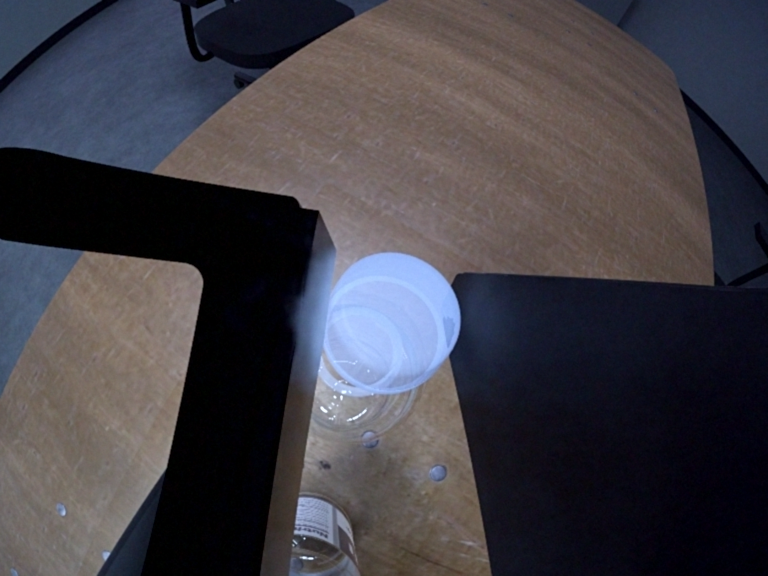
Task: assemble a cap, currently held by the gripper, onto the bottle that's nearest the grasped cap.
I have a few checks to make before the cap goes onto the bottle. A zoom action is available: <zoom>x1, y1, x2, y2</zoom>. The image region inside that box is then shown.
<zoom>250, 250, 470, 470</zoom>
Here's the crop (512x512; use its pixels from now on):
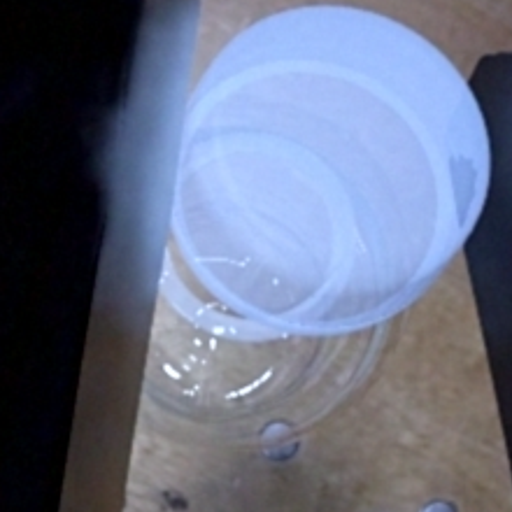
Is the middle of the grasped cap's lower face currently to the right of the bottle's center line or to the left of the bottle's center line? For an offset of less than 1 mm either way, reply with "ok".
right
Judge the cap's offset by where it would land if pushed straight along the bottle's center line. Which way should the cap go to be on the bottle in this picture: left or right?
left
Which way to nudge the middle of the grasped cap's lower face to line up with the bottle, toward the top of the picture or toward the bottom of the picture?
up
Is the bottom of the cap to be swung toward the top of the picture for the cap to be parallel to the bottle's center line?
yes
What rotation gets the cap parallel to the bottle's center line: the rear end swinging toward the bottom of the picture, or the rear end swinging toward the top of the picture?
down
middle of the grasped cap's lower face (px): (313, 190)
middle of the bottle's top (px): (251, 233)
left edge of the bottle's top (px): (142, 228)
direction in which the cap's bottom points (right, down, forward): [-0.21, 0.43, 0.88]
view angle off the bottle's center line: 11.5 deg
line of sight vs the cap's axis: 22.3 deg
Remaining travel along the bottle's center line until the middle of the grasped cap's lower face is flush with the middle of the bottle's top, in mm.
Hard to tell when looking along the axis: probably 28 to 41 mm. A side view would settle it.
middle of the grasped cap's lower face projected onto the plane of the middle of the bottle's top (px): (274, 250)
